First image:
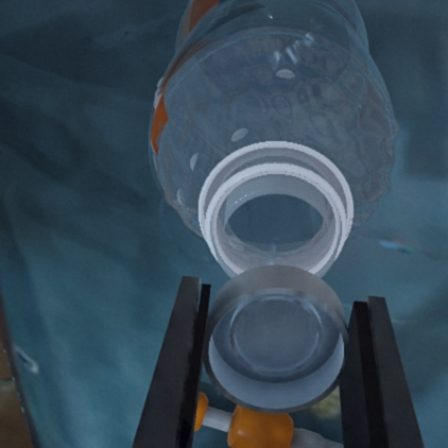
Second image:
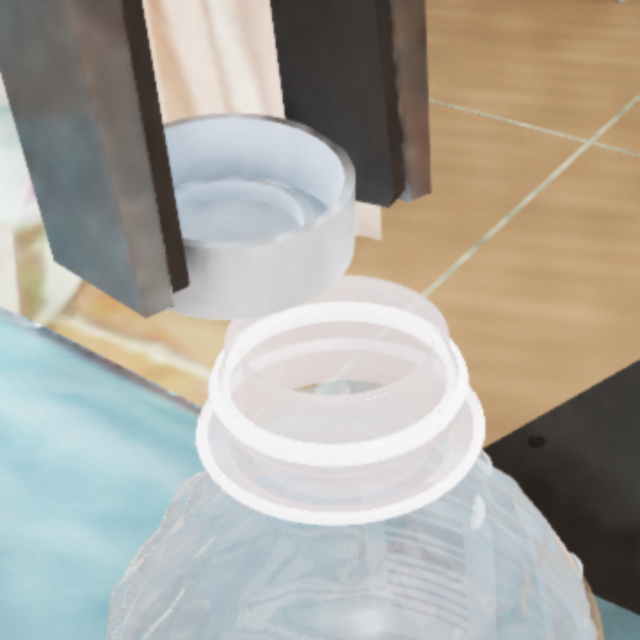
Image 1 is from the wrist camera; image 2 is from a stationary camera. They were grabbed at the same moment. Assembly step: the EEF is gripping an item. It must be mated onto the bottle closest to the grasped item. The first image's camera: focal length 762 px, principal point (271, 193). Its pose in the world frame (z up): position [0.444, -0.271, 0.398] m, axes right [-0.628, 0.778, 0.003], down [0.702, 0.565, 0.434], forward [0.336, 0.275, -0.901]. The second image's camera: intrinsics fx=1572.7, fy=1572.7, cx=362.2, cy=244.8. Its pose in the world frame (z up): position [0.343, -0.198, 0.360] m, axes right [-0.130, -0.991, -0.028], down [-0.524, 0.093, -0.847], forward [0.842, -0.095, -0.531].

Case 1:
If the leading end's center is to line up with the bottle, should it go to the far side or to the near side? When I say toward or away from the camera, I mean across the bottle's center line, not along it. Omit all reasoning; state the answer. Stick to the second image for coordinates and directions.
near side

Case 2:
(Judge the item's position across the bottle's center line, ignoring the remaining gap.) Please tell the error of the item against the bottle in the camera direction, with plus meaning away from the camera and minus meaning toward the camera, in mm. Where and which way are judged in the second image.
+15.2 mm

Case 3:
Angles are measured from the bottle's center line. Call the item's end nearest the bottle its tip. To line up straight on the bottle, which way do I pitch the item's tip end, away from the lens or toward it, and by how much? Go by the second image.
Toward the lens, 3°

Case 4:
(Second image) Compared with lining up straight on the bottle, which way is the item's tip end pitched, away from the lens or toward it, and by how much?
Away from the lens, 3°
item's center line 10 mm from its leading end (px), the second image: (229, 189)

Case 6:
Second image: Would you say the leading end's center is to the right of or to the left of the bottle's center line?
left

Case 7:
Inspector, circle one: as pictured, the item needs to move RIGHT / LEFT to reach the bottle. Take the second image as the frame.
Right
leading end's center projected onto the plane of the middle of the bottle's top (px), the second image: (234, 280)
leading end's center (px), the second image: (231, 249)

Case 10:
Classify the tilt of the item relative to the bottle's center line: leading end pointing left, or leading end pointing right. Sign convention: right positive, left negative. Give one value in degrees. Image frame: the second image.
-2
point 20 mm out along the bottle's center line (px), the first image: (277, 287)
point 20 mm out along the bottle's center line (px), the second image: (330, 207)
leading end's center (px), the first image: (275, 325)
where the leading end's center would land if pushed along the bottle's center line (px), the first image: (275, 312)
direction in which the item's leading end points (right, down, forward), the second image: [-0.02, 0.82, 0.57]
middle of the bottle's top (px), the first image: (276, 242)
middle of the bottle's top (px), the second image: (336, 336)
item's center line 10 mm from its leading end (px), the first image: (276, 348)
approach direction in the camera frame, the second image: [0.03, 0.85, 0.53]
